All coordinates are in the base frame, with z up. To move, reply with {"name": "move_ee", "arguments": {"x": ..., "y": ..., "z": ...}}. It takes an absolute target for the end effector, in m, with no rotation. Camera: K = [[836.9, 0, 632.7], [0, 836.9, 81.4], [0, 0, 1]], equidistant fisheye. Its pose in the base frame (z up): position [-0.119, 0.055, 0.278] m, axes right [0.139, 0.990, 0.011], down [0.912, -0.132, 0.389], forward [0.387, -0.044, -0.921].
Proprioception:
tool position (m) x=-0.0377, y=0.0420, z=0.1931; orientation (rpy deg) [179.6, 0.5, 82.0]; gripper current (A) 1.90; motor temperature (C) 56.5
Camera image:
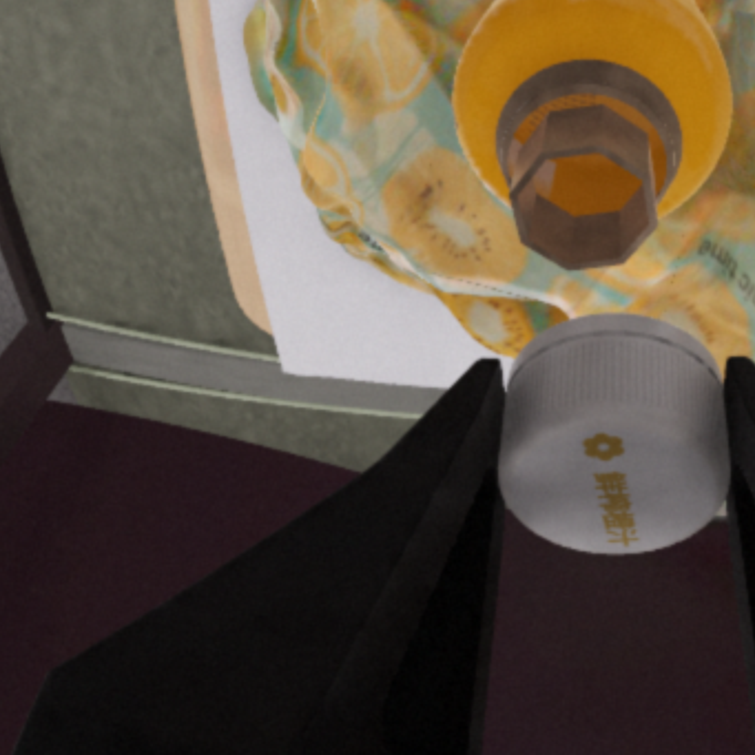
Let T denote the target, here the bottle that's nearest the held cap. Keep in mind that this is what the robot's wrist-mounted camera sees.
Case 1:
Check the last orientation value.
[179.6, 0.5, 82.0]
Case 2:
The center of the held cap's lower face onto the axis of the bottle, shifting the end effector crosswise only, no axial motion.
{"name": "move_ee", "arguments": {"x": -0.0499, "y": 0.0382, "z": 0.1931}}
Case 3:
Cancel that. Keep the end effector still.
{"name": "move_ee", "arguments": {"x": -0.0377, "y": 0.0420, "z": 0.1931}}
